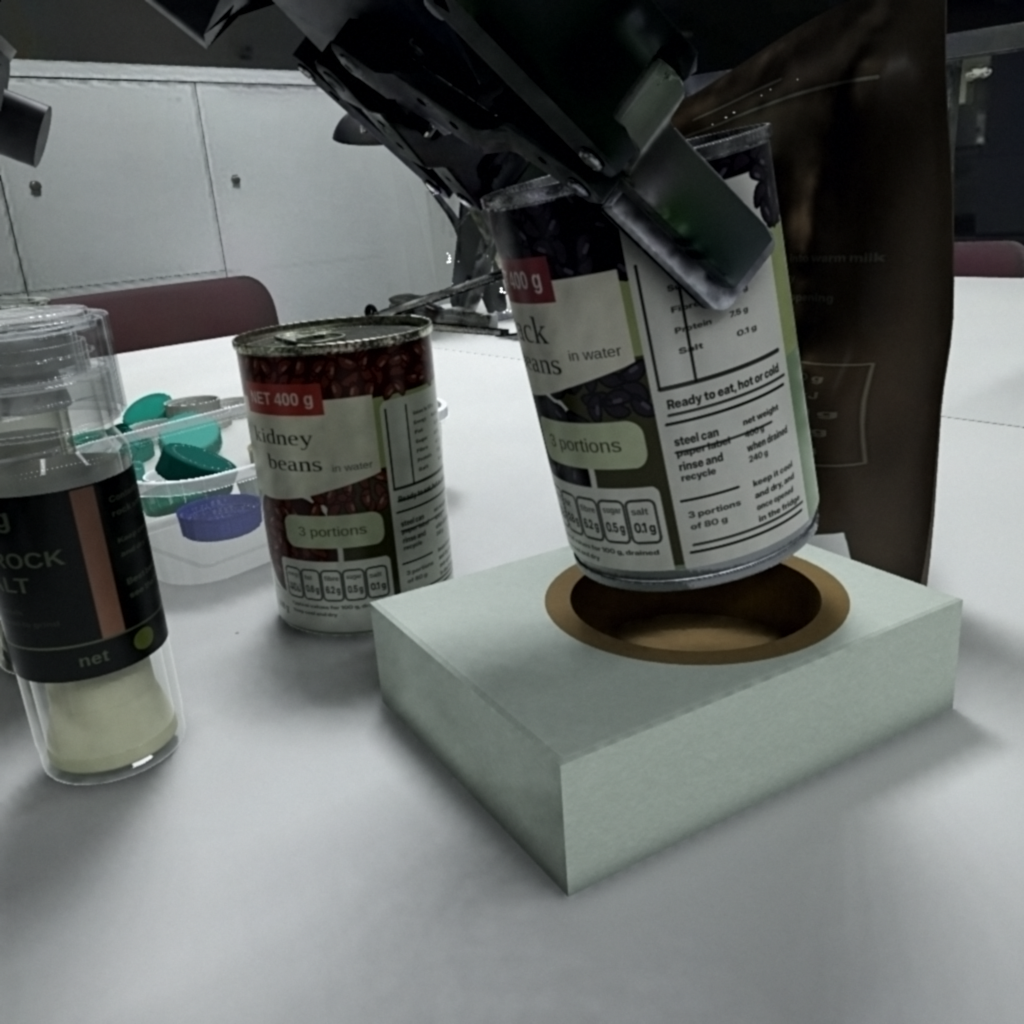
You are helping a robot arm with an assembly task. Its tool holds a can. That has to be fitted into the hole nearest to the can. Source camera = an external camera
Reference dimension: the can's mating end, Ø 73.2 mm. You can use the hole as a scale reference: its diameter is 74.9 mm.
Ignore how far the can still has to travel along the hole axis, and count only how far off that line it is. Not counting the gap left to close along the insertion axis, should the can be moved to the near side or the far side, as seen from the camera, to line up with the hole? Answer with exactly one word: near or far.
far
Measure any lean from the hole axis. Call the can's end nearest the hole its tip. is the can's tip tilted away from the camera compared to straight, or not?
yes
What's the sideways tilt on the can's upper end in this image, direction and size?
Left, 9°
